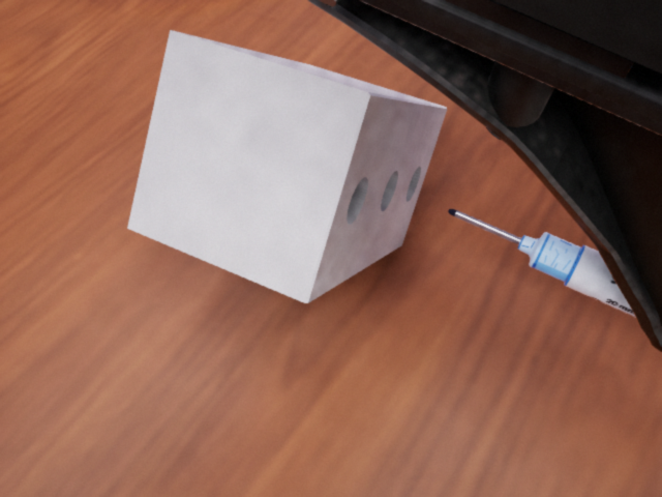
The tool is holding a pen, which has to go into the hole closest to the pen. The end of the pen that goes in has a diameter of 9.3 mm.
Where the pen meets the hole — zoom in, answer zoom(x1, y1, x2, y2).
zoom(300, 110, 550, 360)
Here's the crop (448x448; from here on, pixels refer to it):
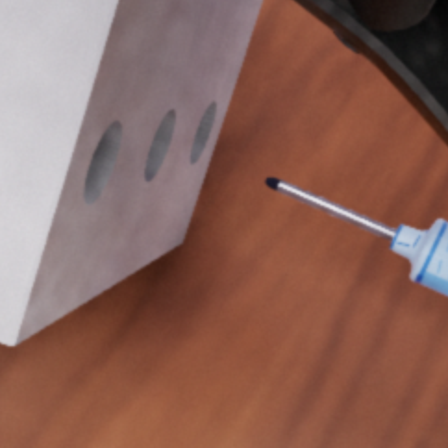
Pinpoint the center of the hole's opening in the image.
(160,145)
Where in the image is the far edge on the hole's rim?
(168,148)
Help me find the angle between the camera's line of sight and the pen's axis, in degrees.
81.7°
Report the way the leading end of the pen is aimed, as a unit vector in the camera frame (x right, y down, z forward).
[-0.87, -0.42, 0.28]
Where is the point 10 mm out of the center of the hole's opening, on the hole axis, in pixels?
(224,168)
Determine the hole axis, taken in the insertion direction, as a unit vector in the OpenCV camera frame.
[-0.89, -0.35, 0.28]
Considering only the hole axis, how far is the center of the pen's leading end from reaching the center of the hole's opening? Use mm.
16 mm
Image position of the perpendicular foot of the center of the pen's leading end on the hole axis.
(264,182)
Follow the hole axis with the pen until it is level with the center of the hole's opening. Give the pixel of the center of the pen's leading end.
(162,143)
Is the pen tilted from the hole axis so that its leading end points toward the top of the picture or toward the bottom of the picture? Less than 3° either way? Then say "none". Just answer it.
up
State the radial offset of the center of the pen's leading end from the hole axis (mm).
1 mm
